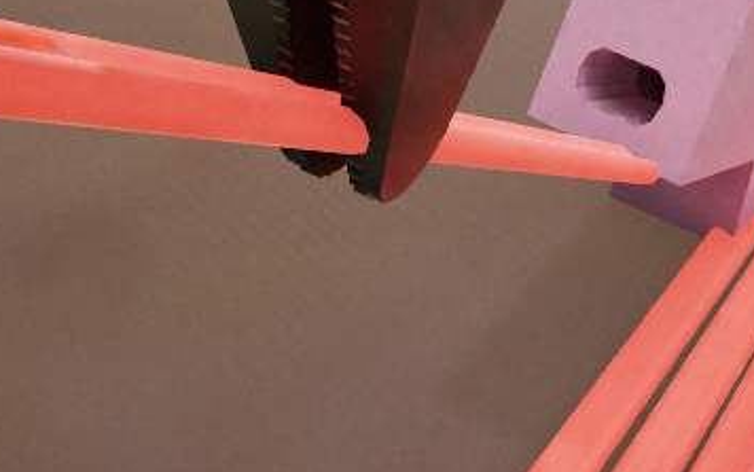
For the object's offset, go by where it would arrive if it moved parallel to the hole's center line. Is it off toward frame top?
No
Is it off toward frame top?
No
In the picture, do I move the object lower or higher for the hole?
Move it higher in the picture.
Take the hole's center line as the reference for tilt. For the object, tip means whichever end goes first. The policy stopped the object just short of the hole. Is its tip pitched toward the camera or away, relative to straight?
Its tip is pitched away from the camera.
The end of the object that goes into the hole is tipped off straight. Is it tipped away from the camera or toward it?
away
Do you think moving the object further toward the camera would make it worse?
Yes
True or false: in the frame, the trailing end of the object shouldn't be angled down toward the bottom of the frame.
False
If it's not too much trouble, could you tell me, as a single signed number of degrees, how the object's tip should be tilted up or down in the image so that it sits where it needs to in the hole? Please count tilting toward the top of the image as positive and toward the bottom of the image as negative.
+6°
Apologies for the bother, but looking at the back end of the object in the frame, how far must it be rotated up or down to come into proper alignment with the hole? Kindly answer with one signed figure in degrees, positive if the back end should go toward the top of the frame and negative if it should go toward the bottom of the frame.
-6°
